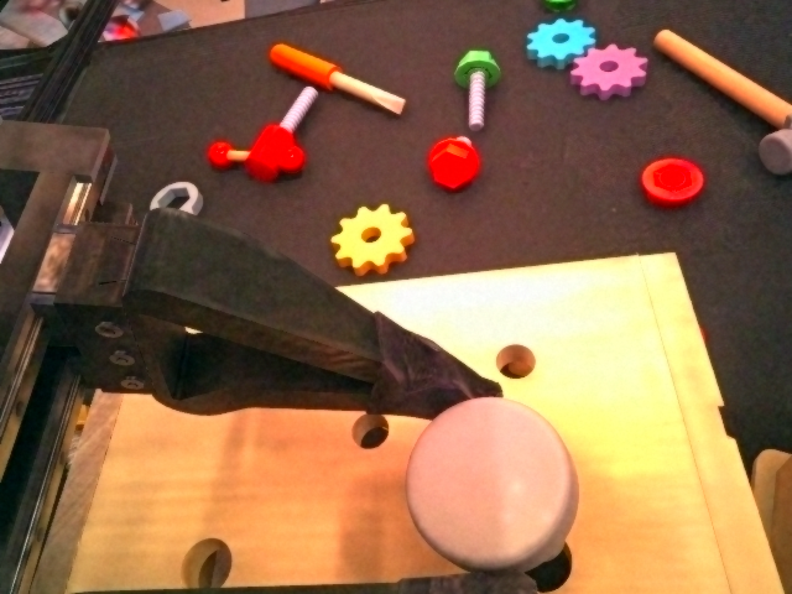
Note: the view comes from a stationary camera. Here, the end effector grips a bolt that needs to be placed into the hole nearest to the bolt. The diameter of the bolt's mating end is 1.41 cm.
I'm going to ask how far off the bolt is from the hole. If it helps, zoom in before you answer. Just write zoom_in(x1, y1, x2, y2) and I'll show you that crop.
zoom_in(450, 424, 620, 594)
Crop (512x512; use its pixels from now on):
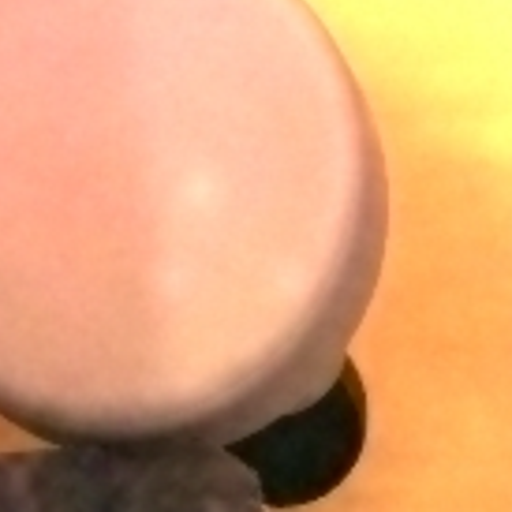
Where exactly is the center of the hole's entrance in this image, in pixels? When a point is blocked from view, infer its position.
(270, 404)
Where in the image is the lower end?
(268, 332)
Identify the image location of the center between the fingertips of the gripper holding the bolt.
(189, 182)
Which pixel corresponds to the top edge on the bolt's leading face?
(258, 252)
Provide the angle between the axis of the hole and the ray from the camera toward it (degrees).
12 degrees
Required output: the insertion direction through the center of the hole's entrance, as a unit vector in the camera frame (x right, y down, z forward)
[0.20, 0.56, 0.80]
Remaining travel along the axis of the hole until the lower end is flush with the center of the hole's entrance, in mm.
Unclear when looking along the axis: roughly 0 to 17 mm. A look from the side would help.
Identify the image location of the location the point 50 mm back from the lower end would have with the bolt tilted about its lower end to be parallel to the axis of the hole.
(264, 143)
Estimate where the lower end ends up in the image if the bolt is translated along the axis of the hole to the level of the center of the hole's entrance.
(268, 339)
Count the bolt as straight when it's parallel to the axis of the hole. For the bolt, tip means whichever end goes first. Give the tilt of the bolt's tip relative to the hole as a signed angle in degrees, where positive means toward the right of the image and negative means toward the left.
+11°
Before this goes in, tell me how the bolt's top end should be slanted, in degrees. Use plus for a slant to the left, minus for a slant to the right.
-11°
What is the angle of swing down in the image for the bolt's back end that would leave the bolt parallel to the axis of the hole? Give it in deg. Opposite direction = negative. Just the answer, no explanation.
-1
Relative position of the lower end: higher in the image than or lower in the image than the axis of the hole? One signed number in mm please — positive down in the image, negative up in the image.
-5.4
